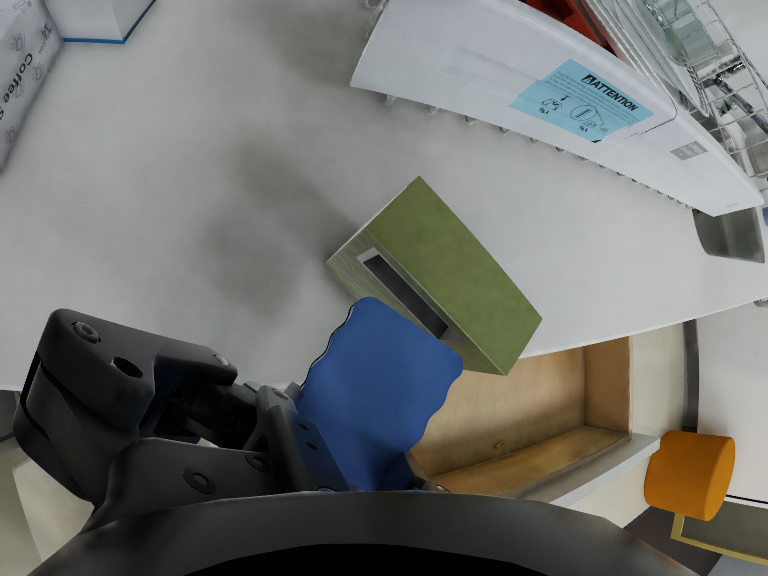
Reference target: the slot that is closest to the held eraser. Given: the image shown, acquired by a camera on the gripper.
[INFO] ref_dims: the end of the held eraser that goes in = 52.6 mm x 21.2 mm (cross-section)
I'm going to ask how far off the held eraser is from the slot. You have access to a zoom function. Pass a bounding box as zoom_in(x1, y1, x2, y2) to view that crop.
zoom_in(220, 160, 580, 520)
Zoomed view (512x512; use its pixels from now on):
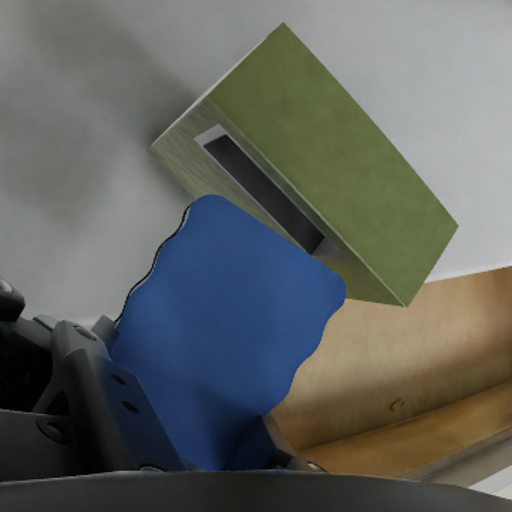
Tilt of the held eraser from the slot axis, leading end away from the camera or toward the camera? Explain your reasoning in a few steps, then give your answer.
If it were straight, the held eraser would be seen about 73° from end-on
It's seen about 81° from end-on
Its rear end leans 81 - 73 = 8° away from the camera, so its leading end points toward the camera
So: Toward
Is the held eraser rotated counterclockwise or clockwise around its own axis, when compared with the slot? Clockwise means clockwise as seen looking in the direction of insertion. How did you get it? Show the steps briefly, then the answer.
Across its leading end, its midline runs from (210, 192) to (336, 277)
Matched to the slot, that would run from (212, 191) to (331, 276)
So it's rolled about 9° counterclockwise
So: Counterclockwise
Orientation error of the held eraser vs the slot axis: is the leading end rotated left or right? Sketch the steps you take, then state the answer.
Leading end at (274, 236)
50 mm back along its center line: (182, 378)
If it were straight, that would be at (163, 367)
The difference has a component of 22.4 px right
At about 3.51 px/mm, that's 22.4 / 3.51 = 6.4 mm
Its rear end leans asin(6.4 / 50) = 7° that way, so its leading end points left
So: Left
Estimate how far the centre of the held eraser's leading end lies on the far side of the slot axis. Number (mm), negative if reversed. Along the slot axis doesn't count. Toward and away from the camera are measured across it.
-6.2
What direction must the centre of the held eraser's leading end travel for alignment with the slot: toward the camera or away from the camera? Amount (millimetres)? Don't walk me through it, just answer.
Away, 6.2 mm
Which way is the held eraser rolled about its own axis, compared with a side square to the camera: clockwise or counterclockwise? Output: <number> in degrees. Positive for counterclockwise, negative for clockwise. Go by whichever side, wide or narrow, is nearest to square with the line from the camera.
-10
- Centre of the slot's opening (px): (271, 199)
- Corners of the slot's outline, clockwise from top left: (202, 145), (224, 132), (343, 256), (310, 255)
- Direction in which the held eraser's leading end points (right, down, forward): [0.54, -0.81, 0.20]
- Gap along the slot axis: 10.5 mm
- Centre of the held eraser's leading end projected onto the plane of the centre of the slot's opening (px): (295, 210)
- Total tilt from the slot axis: 11°
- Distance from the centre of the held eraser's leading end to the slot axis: 10.1 mm
